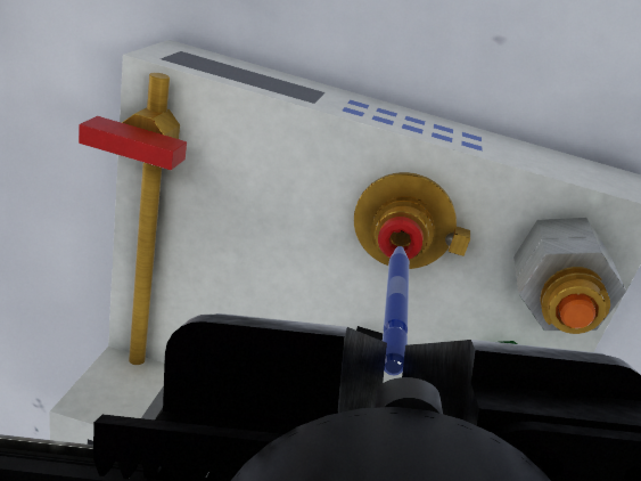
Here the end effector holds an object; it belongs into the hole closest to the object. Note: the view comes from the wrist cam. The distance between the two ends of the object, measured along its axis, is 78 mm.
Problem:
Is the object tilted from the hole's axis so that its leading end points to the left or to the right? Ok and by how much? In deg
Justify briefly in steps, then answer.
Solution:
Leading end at [399, 250]
50 mm back along its center line: [396, 316]
If it were straight, that would be at [384, 316]
The difference has a component of 11.3 px to the right
At about 3.06 px/mm, that's 11.3 / 3.06 = 3.7 mm
Its rear end leans asin(3.7 / 50) = 4° that way, so its leading end points to the left
Answer: 4° left
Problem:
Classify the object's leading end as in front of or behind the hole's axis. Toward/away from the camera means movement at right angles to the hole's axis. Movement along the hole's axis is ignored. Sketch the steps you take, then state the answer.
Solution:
Leading end at [399, 250], hole at [399, 242]
Gap along the axis ≈ 2.3 mm
Pushed straight in, it lands at [400, 247]
Its miss has a component of 5.2 px away from the viewer
Scale that way ≈ 2.25 px/mm
Offset = 5.2 / 2.25 = 2.3 mm
Answer: behind
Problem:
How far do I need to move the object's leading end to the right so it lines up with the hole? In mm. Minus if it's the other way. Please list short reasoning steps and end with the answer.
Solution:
Leading end at [399, 250], hole at [399, 242]
Gap along the axis ≈ 2.3 mm
Pushed straight in, it lands at [400, 247]
Its miss has a component of 1.7 px to the right
Scale that way ≈ 2.5 px/mm
Offset = 1.7 / 2.5 = 0.7 mm
Answer: -0.7
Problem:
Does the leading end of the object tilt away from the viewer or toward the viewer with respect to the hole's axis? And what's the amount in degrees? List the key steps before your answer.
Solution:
Leading end at [399, 250]
50 mm back along its center line: [396, 316]
If it were straight, that would be at [384, 316]
The difference has a component of 2.1 px toward the viewer
At about 2.58 px/mm, that's 2.1 / 2.58 = 0.8 mm
Its rear end leans asin(0.8 / 50) = 1° that way, so its leading end points away from the viewer
Answer: 1° away
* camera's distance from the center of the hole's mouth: 24.7 cm
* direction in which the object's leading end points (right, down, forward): [0.08, -0.46, 0.89]
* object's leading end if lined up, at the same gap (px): [399, 244]
